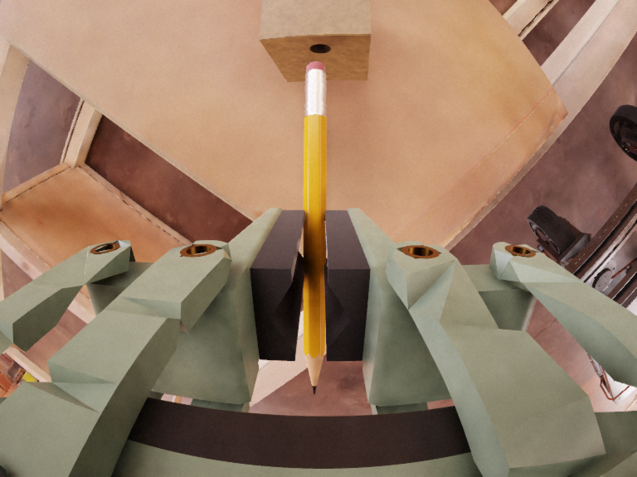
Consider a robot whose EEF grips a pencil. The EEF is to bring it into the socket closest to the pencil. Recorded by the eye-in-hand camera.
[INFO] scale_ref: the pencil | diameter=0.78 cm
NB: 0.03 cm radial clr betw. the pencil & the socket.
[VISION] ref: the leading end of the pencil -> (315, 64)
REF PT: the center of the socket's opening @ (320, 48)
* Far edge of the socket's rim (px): (320, 53)
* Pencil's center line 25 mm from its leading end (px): (315, 126)
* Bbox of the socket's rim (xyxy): [309, 44, 330, 53]
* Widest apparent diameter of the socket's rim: 21 px
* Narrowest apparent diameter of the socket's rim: 9 px
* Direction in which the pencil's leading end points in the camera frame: [0.01, -1.00, -0.06]
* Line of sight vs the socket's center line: 62.2°
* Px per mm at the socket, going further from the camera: 1.1
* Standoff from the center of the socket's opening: 9.8 mm
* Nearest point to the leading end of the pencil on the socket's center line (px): (319, 70)
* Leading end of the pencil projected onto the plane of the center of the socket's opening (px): (316, 42)

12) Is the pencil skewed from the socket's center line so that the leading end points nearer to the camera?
No

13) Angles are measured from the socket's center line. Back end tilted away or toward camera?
toward

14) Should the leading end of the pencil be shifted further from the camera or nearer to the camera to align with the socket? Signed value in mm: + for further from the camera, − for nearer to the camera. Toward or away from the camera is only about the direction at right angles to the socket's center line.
5.4

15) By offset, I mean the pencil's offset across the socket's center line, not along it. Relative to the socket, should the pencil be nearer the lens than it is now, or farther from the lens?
Farther
